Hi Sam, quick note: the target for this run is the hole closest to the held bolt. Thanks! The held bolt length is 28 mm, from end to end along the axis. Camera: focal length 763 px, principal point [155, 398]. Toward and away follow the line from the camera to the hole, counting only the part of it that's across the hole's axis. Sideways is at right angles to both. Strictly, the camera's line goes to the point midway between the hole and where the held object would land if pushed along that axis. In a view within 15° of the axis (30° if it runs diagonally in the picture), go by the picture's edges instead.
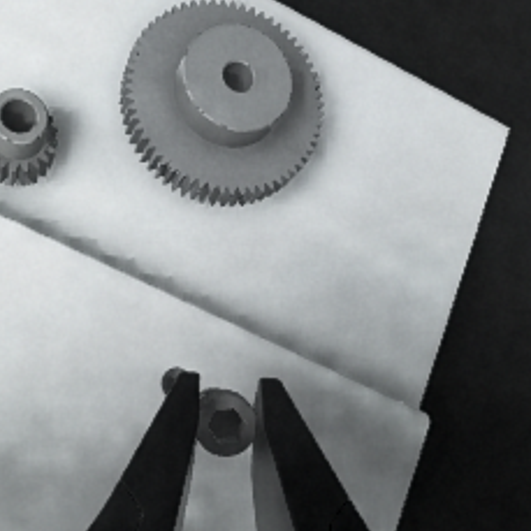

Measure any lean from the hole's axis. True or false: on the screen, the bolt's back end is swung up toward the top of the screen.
False

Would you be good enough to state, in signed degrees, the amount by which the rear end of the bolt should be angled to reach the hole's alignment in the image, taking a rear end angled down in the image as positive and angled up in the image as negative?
-9°

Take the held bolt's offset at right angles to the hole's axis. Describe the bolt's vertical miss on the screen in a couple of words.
Too far down

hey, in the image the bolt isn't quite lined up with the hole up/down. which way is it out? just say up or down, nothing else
down

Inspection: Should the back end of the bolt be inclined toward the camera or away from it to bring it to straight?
The back end should be inclined 18° away from the camera.

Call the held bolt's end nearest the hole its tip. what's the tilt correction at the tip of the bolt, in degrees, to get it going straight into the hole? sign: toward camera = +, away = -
+18°
